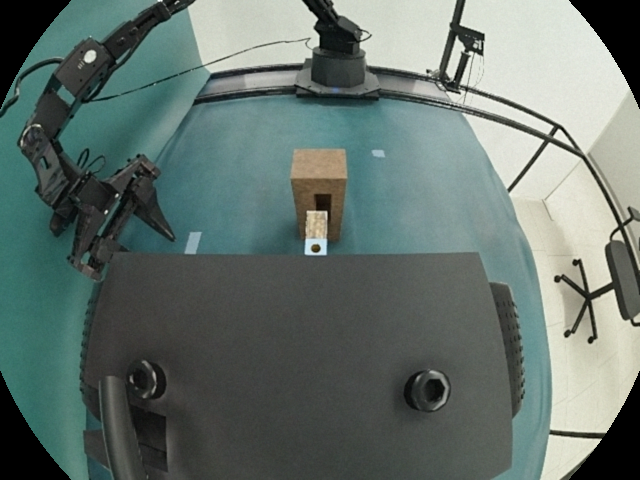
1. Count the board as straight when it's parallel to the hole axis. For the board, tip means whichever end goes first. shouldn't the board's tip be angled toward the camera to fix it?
no
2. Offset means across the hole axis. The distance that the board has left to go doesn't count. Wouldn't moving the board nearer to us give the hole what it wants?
No
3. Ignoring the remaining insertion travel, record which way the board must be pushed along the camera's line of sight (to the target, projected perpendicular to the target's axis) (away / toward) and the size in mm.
Away, 8 mm
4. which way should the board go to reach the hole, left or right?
right
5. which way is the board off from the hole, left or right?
left
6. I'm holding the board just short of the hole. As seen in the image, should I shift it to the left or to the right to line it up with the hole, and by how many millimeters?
To the right, 5 mm
